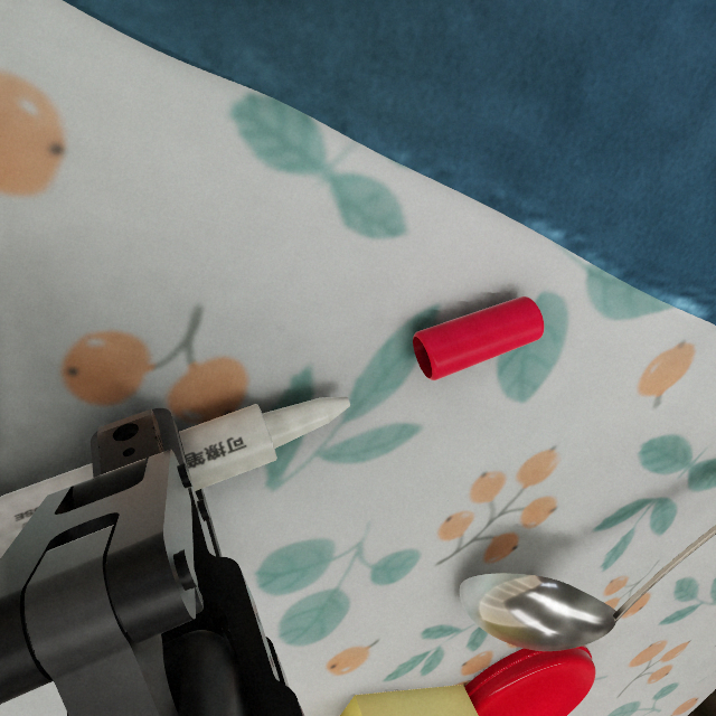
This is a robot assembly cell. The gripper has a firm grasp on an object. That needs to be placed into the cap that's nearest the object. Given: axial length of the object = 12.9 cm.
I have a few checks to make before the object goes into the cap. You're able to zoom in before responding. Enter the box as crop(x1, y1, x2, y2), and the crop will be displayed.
crop(230, 310, 480, 560)
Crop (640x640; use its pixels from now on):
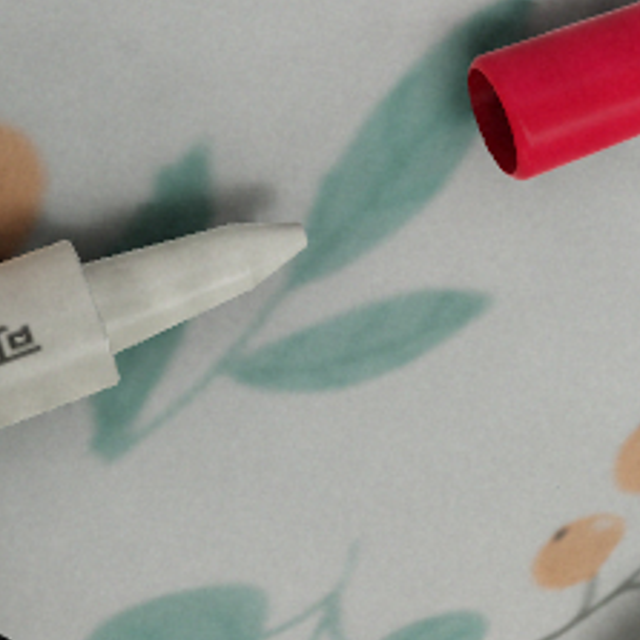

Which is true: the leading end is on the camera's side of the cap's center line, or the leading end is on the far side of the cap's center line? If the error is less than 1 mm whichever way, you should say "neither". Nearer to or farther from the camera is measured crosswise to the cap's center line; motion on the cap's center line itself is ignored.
Far side

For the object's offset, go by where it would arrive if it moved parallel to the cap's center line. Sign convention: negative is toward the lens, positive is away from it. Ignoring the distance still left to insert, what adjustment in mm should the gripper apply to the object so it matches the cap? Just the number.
-6.7

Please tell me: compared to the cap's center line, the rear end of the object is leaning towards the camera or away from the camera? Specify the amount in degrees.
3 degrees towards

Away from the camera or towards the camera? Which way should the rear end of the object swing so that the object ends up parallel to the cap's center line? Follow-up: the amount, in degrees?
3 degrees away

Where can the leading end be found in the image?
[303, 233]

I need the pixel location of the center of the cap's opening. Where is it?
[492, 121]

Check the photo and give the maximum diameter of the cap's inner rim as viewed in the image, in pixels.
113

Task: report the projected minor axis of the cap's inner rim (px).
31

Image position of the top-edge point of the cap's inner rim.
[472, 68]

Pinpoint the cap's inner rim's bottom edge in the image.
[512, 174]

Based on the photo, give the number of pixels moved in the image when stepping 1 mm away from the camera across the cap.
2.3

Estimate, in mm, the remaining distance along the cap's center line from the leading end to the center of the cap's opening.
24.5 mm

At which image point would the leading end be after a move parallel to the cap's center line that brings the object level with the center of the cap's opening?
[491, 163]

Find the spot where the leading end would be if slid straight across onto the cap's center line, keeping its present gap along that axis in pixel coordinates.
[297, 192]
